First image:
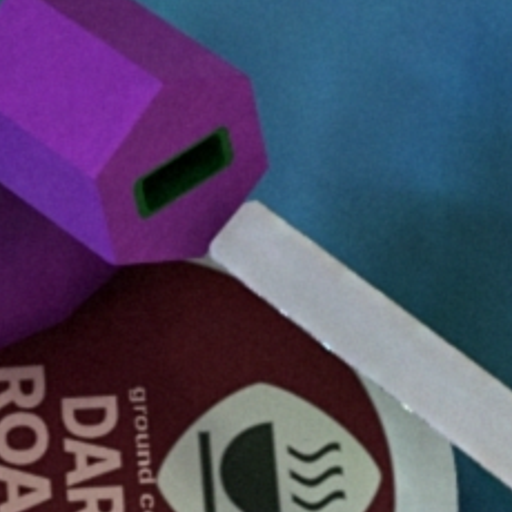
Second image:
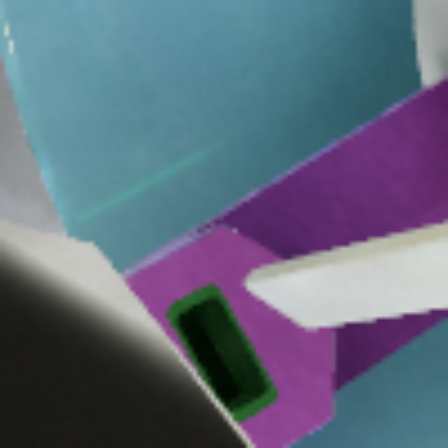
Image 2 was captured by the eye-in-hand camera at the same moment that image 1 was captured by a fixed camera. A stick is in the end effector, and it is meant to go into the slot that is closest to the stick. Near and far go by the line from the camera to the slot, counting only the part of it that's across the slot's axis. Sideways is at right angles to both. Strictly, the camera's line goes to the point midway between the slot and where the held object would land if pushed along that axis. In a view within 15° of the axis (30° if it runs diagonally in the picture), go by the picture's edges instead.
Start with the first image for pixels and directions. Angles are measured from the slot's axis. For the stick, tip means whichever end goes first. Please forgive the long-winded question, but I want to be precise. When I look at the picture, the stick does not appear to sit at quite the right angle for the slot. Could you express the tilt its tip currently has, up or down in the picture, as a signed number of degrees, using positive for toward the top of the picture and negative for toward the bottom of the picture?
+2°

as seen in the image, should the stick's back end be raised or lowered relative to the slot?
it should be raised.

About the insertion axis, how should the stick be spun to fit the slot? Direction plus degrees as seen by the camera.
CW 27°

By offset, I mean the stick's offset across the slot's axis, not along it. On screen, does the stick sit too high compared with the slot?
No

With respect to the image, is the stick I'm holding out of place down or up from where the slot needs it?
down

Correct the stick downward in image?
No

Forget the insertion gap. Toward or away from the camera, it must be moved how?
Toward the camera

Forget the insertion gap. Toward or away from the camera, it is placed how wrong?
Too far away from the camera
